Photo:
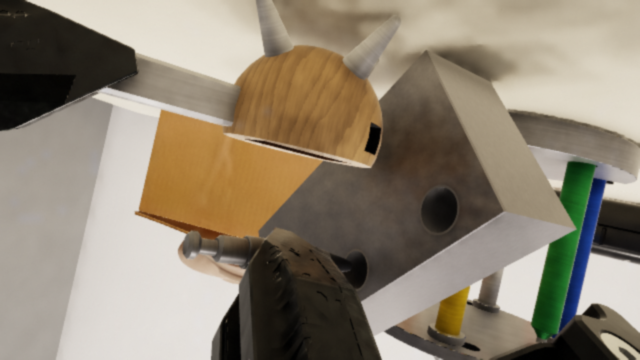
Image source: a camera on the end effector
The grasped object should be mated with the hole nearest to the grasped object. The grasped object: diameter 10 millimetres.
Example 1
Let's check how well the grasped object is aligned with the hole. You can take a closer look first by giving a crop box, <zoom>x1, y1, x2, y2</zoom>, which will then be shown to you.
<zoom>290, 230, 390, 330</zoom>
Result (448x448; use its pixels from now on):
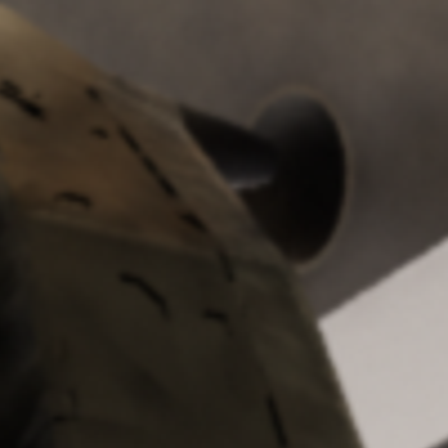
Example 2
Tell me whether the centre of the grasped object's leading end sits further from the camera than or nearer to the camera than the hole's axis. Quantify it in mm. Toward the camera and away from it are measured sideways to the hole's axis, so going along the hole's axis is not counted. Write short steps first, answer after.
Leading end at [264, 160], hole at [290, 179]
Gap along the axis ≈ 5.4 mm
Pushed straight in, it lands at [318, 165]
Its miss has a component of 26.1 px nearer to the camera
Scale that way ≈ 7.96 px/mm
Offset = 26.1 / 7.96 = 3.3 mm
=> 3.3 mm nearer
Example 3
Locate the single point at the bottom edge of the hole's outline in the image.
[284, 267]
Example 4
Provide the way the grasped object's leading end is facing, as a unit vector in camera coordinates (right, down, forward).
[0.84, 0.21, 0.50]
